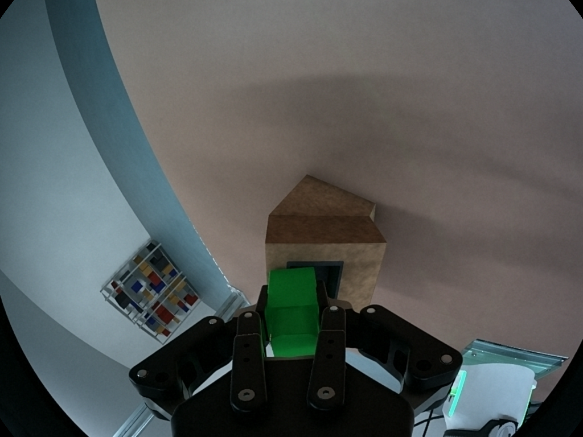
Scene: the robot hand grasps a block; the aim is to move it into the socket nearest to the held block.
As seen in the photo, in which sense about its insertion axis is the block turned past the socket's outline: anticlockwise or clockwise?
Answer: anticlockwise
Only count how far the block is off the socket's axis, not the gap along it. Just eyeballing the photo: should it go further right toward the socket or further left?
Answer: It should go further right.
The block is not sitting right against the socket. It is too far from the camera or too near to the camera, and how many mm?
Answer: Too near to the camera, by 3.2 mm.
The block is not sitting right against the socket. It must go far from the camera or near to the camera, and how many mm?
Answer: Far from the camera, by 3.2 mm.
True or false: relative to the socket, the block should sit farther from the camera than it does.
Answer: True
